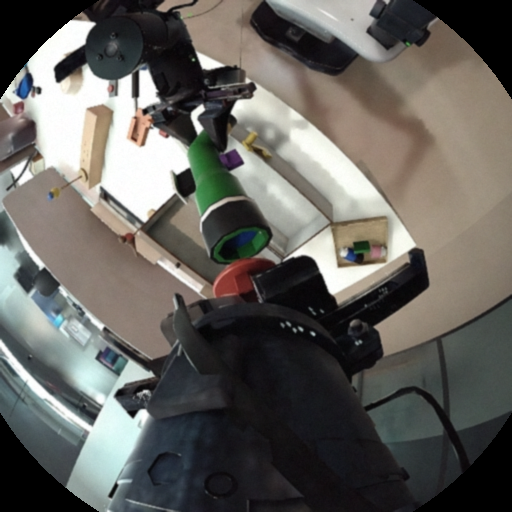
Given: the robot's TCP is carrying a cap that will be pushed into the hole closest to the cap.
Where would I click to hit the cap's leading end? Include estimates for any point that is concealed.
[244, 273]
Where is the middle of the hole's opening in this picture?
[241, 246]
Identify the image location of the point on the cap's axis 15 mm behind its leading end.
[249, 287]
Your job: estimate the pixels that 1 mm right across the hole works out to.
1.1
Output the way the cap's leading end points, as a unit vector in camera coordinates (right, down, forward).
[-0.30, -0.68, 0.67]
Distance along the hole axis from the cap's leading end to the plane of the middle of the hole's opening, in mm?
25.1 mm
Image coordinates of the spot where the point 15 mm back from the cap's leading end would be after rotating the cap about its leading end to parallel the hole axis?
[251, 289]
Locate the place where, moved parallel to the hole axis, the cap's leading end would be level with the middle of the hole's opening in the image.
[234, 250]
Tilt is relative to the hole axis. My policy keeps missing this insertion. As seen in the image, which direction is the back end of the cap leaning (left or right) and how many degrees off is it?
Left, 2 degrees
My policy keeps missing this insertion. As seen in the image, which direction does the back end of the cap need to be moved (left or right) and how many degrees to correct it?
Right, 2 degrees
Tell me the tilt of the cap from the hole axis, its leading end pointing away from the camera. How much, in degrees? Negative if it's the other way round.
+17
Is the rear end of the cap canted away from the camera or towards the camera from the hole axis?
Towards
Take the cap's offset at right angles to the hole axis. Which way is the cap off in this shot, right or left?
It's off to the left.
